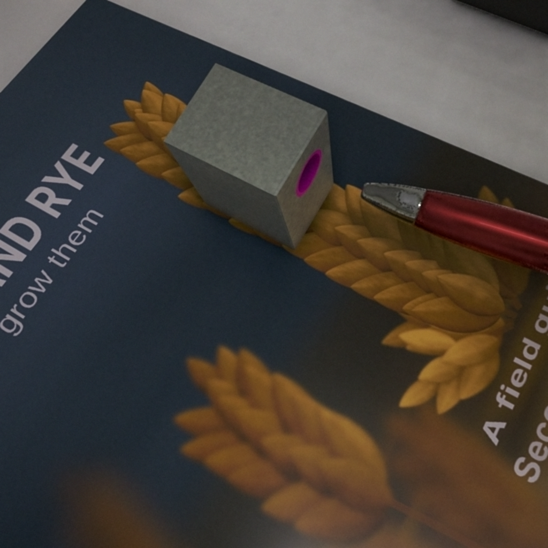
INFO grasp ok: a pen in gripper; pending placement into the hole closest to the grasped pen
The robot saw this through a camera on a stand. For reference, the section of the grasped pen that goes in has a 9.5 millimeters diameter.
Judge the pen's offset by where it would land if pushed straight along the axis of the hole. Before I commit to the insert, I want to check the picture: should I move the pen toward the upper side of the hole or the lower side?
Move it toward the lower side in the picture.
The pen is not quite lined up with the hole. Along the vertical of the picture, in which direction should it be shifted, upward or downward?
Downward
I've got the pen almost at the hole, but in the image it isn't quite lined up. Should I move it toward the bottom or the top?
bottom
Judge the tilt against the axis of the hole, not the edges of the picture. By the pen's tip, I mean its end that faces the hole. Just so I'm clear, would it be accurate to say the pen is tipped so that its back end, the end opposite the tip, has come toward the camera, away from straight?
No
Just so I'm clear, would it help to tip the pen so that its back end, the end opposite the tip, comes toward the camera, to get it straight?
Yes
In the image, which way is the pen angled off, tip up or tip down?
Tip down
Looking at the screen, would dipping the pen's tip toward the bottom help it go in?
No
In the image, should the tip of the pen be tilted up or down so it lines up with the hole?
up
